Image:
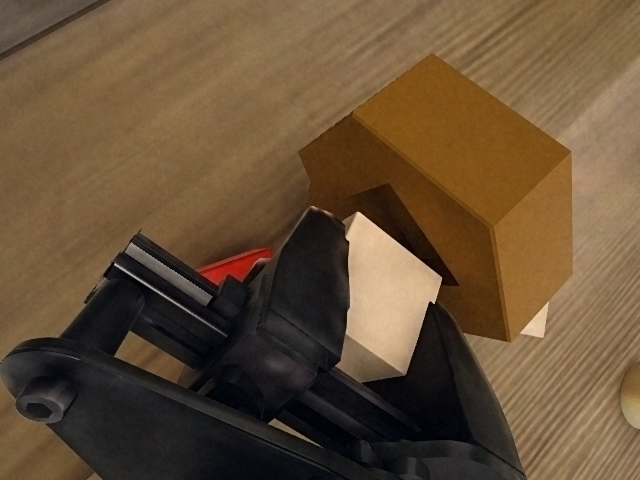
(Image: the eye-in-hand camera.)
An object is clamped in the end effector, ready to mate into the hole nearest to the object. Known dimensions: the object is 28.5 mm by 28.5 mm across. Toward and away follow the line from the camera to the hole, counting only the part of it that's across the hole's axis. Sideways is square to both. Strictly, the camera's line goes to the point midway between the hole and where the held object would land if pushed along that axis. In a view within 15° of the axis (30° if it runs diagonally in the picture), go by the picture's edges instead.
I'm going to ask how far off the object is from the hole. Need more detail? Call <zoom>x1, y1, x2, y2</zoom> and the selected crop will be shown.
<zoom>240, 140, 510, 410</zoom>
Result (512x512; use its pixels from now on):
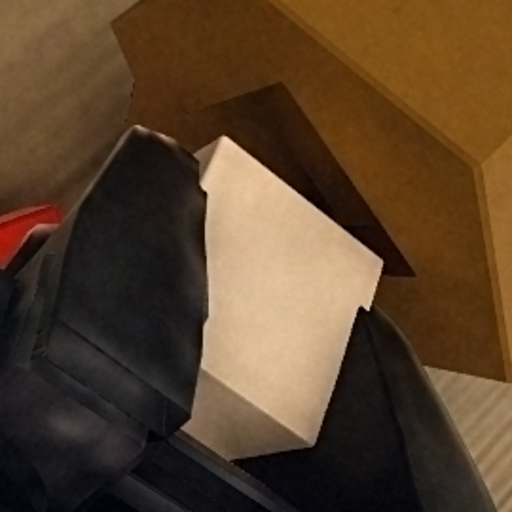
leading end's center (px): [242, 230]
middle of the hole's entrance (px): [290, 188]
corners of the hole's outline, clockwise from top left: [184, 114], [282, 81], [418, 277], [297, 270]
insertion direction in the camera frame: [0.73, -0.61, 0.31]
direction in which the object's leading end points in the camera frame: [0.38, -0.75, 0.54]
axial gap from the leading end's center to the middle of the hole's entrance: 9.8 mm
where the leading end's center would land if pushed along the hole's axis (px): [290, 187]
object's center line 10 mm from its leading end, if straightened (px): [191, 275]
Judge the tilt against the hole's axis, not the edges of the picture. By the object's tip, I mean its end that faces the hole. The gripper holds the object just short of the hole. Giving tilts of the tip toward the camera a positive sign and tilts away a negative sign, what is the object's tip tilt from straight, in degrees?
-15.1°
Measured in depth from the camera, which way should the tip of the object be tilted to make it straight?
Toward the camera
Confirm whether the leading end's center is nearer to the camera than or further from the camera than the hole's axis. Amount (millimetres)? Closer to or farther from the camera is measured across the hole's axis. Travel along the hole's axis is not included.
further, 0.1 mm
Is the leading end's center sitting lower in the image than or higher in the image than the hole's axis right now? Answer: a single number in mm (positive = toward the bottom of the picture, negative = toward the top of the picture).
-0.1
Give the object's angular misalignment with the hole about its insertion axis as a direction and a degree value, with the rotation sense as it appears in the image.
anticlockwise 2.9 deg
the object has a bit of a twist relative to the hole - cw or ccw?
ccw
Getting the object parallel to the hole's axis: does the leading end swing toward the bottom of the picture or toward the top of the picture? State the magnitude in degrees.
down, 21.0°
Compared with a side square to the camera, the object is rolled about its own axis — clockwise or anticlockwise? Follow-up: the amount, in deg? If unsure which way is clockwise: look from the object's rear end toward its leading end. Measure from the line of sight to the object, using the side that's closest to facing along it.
clockwise, 25.3°
